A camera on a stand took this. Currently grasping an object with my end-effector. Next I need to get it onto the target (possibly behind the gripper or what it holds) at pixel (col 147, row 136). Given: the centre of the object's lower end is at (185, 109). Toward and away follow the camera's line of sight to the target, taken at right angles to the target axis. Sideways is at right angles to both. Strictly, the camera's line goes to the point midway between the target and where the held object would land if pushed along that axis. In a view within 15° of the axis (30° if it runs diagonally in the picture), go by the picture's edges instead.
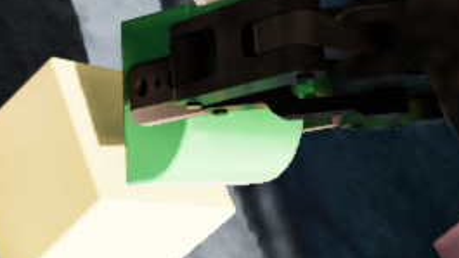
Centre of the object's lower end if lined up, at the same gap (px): (183, 103)

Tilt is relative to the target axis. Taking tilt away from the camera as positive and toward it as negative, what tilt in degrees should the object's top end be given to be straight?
+17°

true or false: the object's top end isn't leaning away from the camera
true
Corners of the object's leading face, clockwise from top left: (112, 19), (237, 43), (247, 184), (124, 186)
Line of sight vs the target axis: 55 deg
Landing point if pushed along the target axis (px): (149, 142)

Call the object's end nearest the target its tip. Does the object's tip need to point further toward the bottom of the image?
Yes

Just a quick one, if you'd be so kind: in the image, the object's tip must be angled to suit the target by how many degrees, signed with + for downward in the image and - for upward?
+22°

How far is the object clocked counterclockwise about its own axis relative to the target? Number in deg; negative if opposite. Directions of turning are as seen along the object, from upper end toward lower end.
4

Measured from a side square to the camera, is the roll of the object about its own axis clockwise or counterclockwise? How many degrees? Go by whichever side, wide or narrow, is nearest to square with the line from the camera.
11 deg clockwise
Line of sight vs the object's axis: 45 deg

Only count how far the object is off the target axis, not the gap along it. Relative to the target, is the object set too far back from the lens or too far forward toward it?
Too far forward toward the lens, 2.0 mm.
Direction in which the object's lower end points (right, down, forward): [-0.85, 0.07, 0.52]
